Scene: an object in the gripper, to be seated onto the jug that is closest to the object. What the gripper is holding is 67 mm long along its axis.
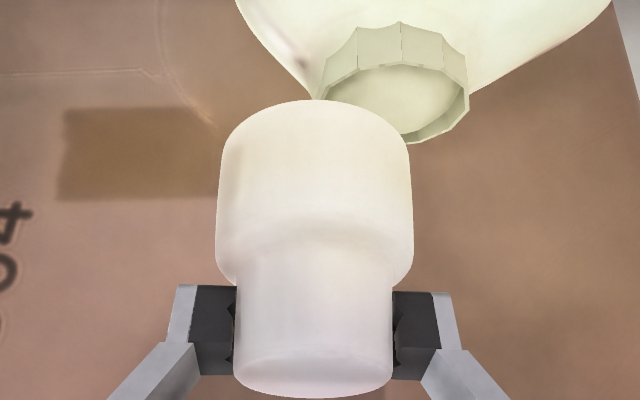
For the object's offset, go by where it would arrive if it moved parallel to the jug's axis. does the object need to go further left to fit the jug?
no

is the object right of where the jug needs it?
no

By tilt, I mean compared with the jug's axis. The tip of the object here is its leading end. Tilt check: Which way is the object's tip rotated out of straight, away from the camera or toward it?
The tip is rotated 11° away from the camera.

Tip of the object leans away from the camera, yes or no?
Yes

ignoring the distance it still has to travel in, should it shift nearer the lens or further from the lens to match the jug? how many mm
further from the lens, 5.1 mm

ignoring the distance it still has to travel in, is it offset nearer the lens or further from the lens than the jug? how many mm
nearer the lens, 5.1 mm

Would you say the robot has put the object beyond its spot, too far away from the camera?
No
